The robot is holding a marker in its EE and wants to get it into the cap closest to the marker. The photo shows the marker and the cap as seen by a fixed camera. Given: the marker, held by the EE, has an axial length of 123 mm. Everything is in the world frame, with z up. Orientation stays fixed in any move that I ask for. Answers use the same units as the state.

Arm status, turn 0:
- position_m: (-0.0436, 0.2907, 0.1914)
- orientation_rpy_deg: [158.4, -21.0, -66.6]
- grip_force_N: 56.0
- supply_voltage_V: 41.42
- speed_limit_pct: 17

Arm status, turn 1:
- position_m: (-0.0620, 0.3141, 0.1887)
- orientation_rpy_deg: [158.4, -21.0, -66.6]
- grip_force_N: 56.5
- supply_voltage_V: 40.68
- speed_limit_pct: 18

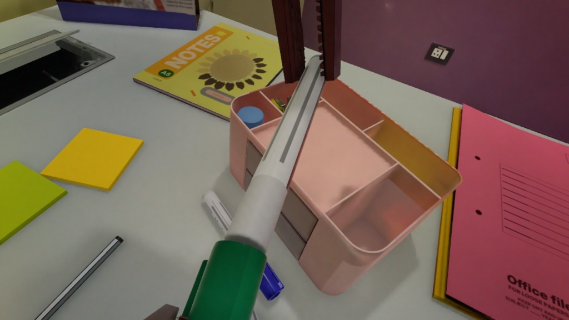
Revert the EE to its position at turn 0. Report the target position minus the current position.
(0.0184, -0.0234, 0.0027)
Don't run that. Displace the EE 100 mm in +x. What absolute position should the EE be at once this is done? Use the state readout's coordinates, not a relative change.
(0.0380, 0.3141, 0.1887)
